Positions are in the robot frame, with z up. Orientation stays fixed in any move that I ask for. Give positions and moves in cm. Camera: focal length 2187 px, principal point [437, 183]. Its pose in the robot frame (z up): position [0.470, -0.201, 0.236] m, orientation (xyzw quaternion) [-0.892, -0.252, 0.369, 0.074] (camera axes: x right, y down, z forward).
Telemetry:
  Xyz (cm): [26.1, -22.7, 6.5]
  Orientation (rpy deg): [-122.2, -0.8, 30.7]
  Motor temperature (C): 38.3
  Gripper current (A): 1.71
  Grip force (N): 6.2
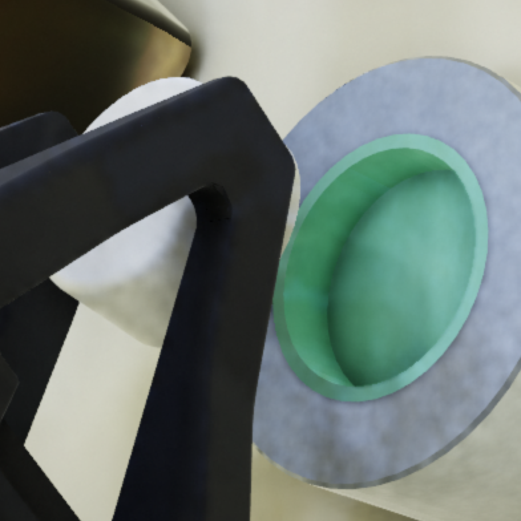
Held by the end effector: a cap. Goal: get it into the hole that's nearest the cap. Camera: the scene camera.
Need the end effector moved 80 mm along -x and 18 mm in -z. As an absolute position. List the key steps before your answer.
Now at [26.1, -22.7, 6.5]
Move by [-8.0, 0.0, -1.8]
x: 26.1 - 8.0 = 18.1
y: -22.7 + 0.0 = -22.7
z: 6.5 - 1.8 = 4.7
=> [18.1, -22.7, 4.7]
